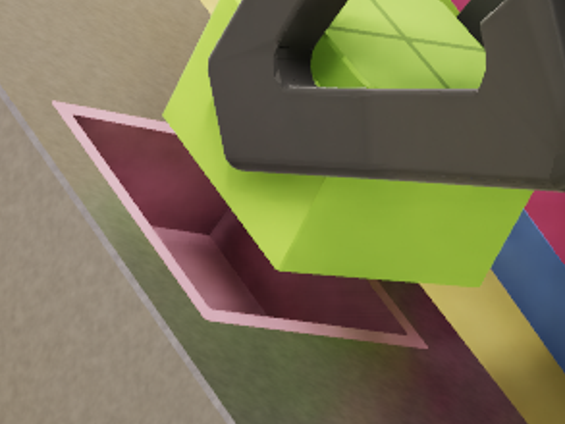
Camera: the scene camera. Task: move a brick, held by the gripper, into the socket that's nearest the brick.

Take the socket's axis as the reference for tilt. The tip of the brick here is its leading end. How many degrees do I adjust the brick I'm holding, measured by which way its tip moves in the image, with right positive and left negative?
-7°
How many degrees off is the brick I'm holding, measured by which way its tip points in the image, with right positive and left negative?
7°
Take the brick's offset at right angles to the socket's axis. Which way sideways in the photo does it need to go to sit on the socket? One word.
left
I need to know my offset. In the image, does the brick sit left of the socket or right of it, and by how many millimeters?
Right of it, 6.1 mm
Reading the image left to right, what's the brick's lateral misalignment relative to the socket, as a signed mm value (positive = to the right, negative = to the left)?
+6.1 mm
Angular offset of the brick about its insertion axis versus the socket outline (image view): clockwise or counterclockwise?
clockwise
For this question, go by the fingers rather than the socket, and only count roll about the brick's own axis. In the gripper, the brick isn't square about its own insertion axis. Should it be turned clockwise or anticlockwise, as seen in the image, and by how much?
anticlockwise, 5°
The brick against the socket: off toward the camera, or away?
away
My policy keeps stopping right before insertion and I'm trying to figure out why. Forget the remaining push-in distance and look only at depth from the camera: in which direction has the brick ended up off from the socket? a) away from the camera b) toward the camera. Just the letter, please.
a
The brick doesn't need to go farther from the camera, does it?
No, it doesn't.
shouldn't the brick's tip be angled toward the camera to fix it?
yes
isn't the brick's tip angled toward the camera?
no
